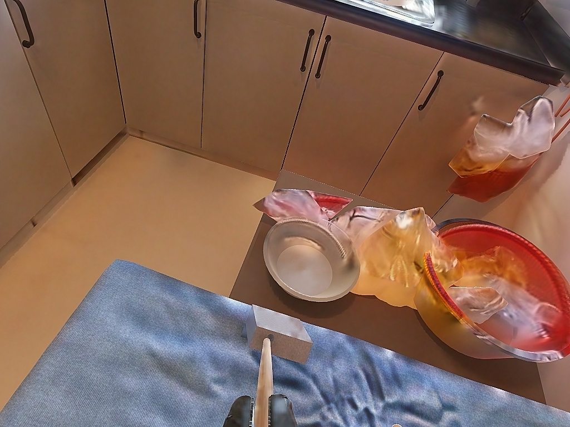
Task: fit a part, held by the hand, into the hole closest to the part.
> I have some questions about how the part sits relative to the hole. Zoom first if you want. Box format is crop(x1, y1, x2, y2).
crop(220, 310, 320, 410)
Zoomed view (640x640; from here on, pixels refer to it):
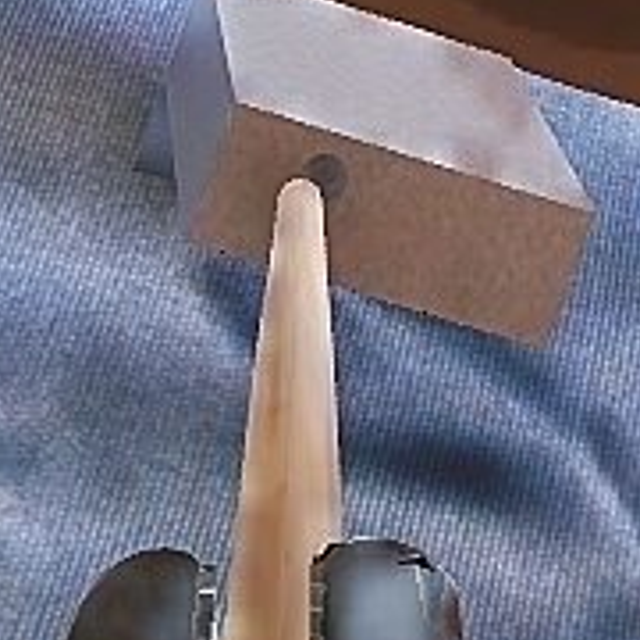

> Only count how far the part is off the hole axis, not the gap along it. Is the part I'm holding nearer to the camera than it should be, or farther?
It's nearer than it should be.

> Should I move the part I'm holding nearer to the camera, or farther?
I should move it farther.

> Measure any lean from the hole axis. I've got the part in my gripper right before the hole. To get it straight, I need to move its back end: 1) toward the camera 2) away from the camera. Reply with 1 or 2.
2

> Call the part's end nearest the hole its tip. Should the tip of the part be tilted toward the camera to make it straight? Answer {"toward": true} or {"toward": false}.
{"toward": true}

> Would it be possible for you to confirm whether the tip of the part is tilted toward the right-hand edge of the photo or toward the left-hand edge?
It is tilted toward the right-hand edge.

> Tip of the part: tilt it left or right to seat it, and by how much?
Left by 2.1°

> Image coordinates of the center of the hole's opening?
[323, 178]

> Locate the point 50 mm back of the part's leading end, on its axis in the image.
[297, 270]

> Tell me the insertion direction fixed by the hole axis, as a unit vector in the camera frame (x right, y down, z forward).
[-0.16, -0.04, 0.99]

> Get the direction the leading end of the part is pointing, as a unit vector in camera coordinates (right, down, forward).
[-0.05, 0.22, 0.98]

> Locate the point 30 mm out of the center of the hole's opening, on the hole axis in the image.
[351, 278]

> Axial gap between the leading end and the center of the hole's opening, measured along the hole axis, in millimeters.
7 mm

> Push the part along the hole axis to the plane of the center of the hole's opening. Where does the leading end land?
[294, 178]
